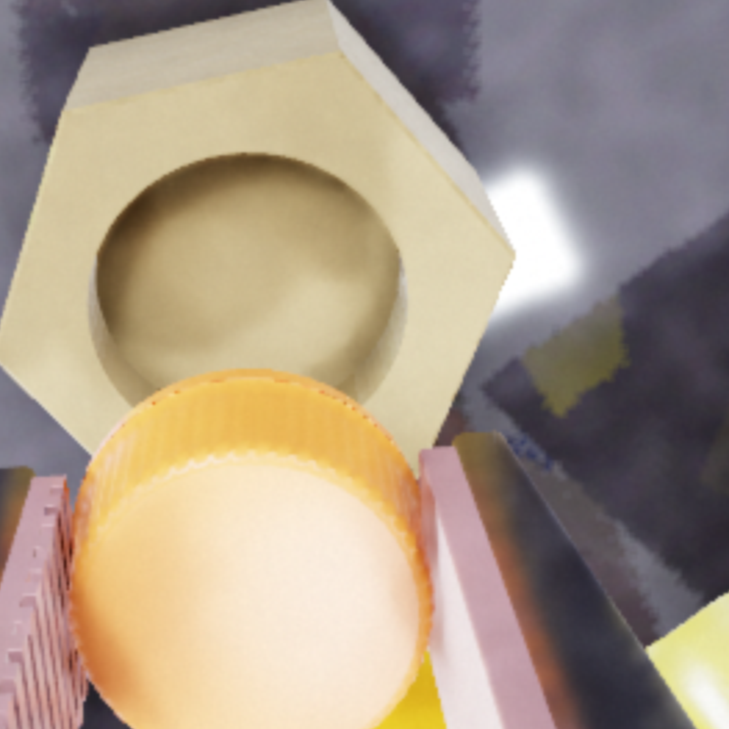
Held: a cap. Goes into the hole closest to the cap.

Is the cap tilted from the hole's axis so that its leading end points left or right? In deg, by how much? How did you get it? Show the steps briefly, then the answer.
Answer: Leading end at (247, 533)
10 mm back along its center line: (248, 580)
If it were straight, that would be at (248, 590)
The difference has a component of 0.5 px right
At about 11.65 px/mm, that's 0.5 / 11.65 = 0.0 mm
Its tail end leans asin(0.0 / 10) = 0° that way
So: 0°

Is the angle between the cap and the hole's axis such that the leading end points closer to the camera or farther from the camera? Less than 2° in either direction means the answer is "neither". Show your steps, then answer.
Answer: Leading end at (247, 533)
10 mm back along its center line: (248, 580)
If it were straight, that would be at (248, 590)
The difference has a component of 9.4 px closer to the camera
At about 9.97 px/mm, that's 9.4 / 9.97 = 0.9 mm
Its tail end leans asin(0.9 / 10) = 5° that way, so its leading end points farther from the camera
So: Farther

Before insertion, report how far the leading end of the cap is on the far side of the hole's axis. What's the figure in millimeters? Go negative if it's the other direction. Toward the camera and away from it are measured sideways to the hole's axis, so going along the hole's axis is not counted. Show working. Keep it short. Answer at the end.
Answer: Leading end at (247, 533), hole at (245, 309)
Gap along the axis ≈ 34.5 mm
Pushed straight in, it lands at (246, 384)
Its miss has a component of 75.4 px farther from the camera
Scale that way ≈ 8.32 px/mm
Offset = 75.4 / 8.32 = 9.1 mm
So: +9.1

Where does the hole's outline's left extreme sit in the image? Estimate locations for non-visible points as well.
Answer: (87, 311)

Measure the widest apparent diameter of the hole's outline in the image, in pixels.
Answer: 321

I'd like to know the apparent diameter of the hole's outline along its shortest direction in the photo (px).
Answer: 297

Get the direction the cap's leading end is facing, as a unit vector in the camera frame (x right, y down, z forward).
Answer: [0.10, -0.34, 0.94]

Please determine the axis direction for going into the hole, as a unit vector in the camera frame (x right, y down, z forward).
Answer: [0.10, -0.43, 0.90]

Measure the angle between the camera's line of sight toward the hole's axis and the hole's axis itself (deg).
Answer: 21

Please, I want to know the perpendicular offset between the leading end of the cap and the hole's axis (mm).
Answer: 9.1
